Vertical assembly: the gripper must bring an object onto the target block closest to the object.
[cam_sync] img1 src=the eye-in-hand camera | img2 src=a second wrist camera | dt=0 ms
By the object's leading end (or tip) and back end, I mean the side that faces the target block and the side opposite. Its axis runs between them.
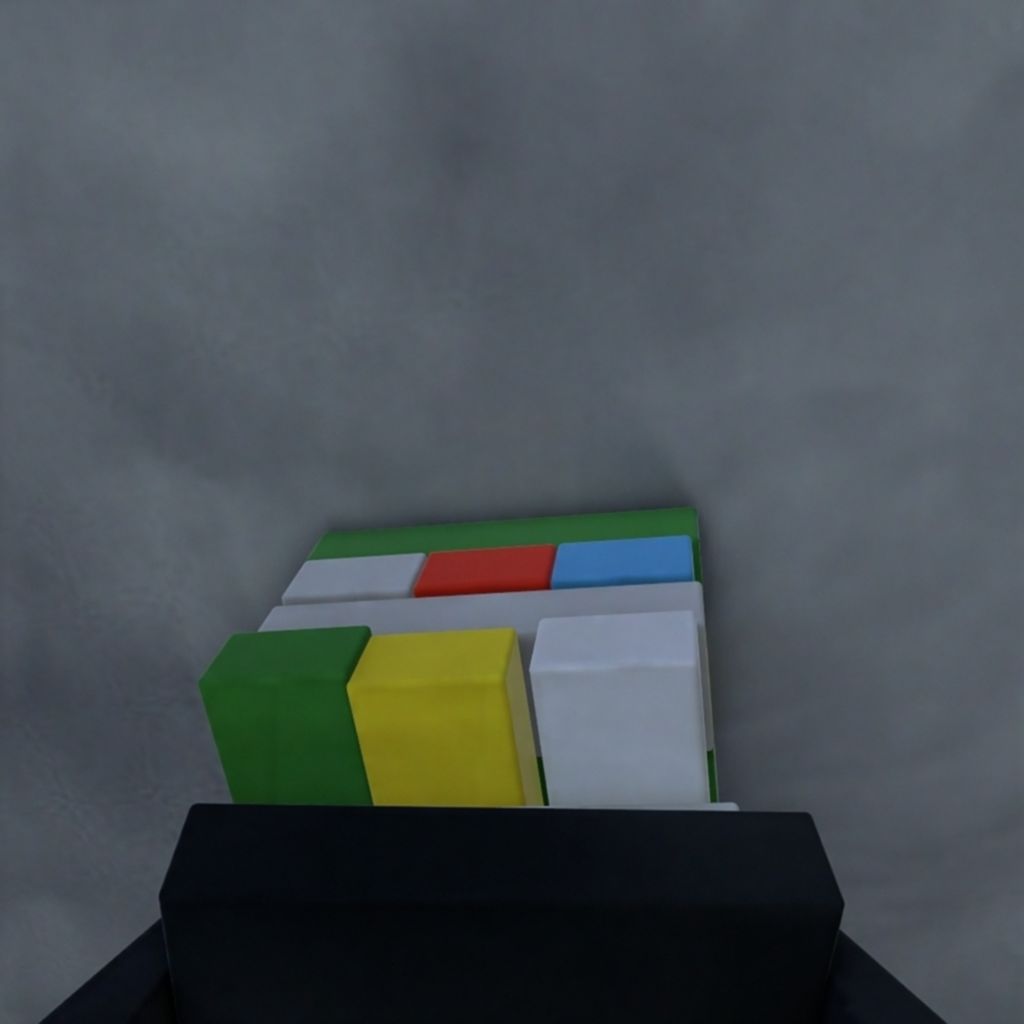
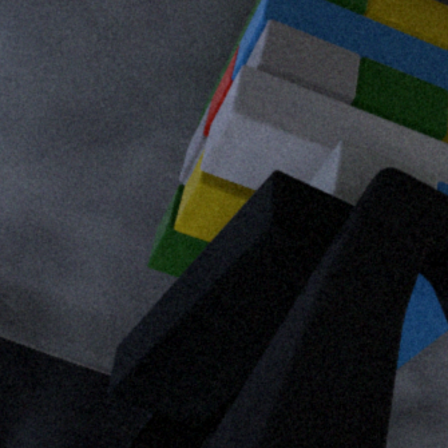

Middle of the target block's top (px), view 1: x=435, y=745
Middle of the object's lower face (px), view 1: x=500, y=877
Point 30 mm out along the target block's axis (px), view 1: x=360, y=982
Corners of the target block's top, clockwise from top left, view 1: x=341, y=683, x=506, y=675, x=527, y=806, x=371, y=810
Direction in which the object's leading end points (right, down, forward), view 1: [-0.02, -0.45, 0.89]
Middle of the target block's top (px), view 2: x=227, y=221
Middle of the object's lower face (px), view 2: x=232, y=286
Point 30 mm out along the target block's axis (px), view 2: x=192, y=378
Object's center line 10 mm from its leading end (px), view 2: x=227, y=341
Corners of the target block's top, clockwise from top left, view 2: x=198, y=180, x=287, y=212, x=253, y=259, x=170, y=231
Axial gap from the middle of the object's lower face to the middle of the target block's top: 18 mm
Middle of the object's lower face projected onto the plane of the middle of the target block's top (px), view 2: x=250, y=196
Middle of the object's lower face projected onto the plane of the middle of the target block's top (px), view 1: x=525, y=751
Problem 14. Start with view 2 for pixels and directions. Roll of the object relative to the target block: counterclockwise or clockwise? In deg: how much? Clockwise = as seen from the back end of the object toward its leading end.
Clockwise, 10°
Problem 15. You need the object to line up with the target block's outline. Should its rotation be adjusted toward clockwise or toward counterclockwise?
It should be adjusted toward counterclockwise.
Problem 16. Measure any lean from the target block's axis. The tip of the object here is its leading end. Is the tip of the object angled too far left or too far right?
Too far left
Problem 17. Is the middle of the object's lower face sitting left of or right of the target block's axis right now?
Right
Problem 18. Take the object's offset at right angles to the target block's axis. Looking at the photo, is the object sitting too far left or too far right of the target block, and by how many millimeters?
Too far right, 3 mm
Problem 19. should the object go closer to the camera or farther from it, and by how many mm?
farther from the camera, 9 mm
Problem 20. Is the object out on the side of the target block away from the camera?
No
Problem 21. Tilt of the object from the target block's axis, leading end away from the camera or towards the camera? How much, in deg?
Away, 7°
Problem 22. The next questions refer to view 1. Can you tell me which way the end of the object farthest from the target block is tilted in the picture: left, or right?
Right
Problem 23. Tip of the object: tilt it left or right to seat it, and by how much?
Right by 9°
